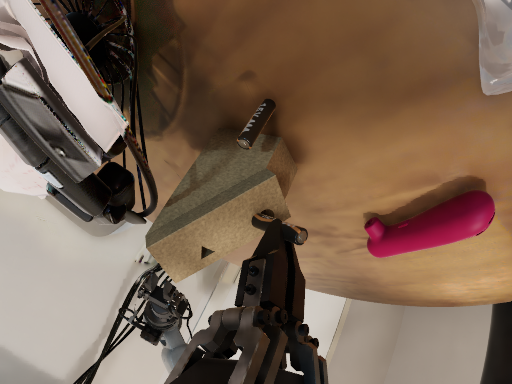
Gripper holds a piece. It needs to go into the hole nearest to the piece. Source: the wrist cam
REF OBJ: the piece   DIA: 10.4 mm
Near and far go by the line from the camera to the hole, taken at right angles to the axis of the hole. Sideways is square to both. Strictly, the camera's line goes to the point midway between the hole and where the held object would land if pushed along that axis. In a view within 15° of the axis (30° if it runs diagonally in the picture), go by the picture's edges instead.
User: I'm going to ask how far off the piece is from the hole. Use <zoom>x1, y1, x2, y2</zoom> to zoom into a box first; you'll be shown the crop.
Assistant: <zoom>200, 170, 300, 270</zoom>
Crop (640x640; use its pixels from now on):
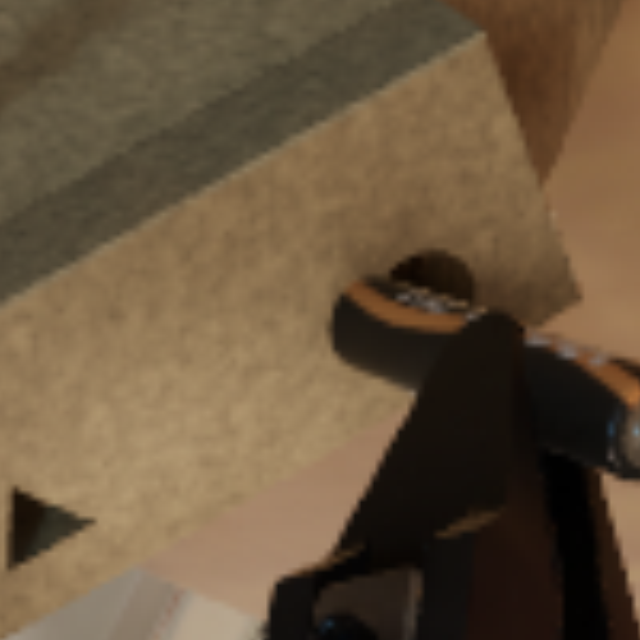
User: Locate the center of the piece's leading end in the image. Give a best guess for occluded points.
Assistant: (364, 321)
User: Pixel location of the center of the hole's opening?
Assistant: (423, 304)
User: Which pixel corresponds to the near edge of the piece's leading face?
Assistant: (337, 291)
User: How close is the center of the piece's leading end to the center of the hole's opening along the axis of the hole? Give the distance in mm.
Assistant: 2.9 mm
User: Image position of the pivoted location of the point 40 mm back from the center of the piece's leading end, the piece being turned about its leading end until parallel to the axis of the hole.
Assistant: (540, 526)
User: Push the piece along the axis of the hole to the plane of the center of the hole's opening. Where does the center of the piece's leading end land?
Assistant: (353, 308)
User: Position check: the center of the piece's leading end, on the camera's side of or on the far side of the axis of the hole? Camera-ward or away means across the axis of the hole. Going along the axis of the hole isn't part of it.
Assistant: Camera's side
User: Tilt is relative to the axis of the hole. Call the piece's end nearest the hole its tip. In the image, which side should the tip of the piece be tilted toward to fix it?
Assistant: Right
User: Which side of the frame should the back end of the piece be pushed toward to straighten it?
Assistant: Left
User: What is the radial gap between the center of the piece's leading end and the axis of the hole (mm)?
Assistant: 8.5 mm
